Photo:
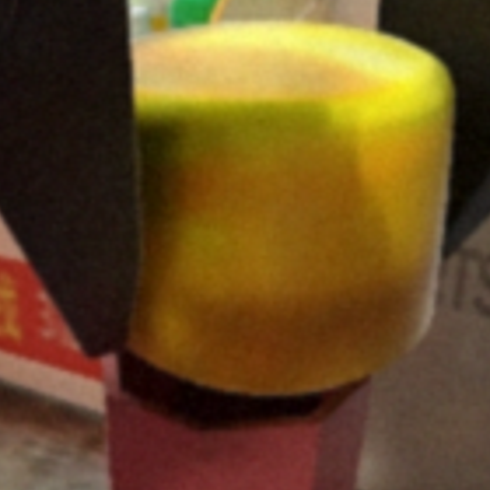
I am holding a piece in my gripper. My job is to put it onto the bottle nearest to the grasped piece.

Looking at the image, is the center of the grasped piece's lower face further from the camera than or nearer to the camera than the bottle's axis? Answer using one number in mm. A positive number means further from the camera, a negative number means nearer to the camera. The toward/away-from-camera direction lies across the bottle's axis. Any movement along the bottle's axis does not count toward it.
3.2

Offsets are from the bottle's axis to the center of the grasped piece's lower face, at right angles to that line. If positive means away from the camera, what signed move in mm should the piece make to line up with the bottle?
-3.2 mm

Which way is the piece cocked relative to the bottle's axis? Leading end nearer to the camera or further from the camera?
further

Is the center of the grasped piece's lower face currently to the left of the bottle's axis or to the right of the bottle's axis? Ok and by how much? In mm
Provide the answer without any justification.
right, 3.4 mm

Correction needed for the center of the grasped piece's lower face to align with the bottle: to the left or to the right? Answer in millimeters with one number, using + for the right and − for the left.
-3.4

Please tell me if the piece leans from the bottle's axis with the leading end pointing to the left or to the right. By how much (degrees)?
right, 1.7°
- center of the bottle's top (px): (232, 359)
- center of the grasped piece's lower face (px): (267, 305)
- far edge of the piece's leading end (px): (266, 233)
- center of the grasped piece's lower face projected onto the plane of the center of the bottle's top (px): (265, 347)
